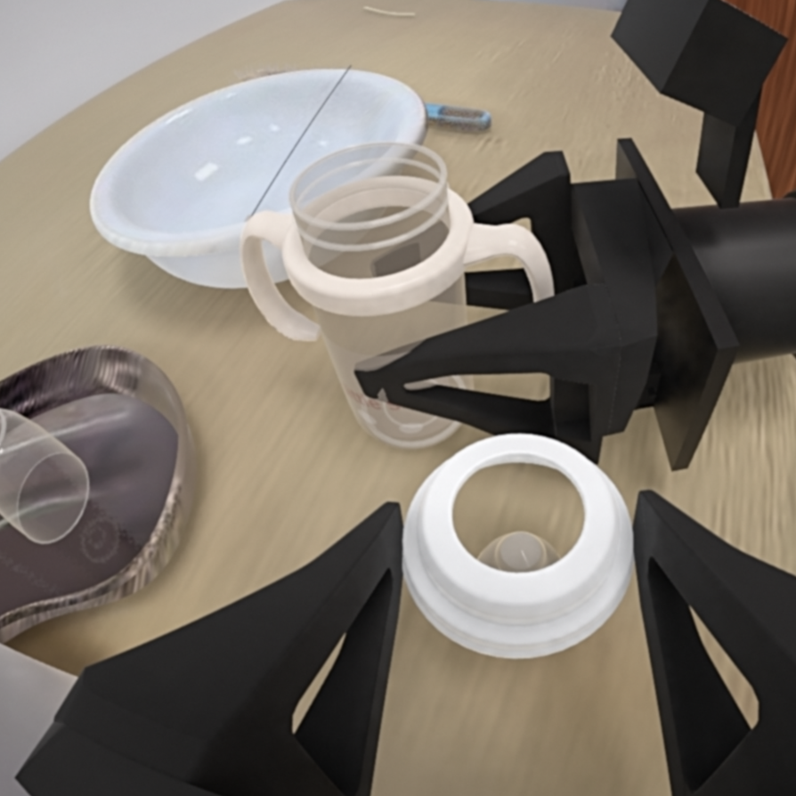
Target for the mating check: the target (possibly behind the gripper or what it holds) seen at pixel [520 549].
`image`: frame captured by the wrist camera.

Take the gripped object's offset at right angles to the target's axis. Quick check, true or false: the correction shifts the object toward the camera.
False
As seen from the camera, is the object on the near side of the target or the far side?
near
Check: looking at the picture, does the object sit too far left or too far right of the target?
Too far left
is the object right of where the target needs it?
no
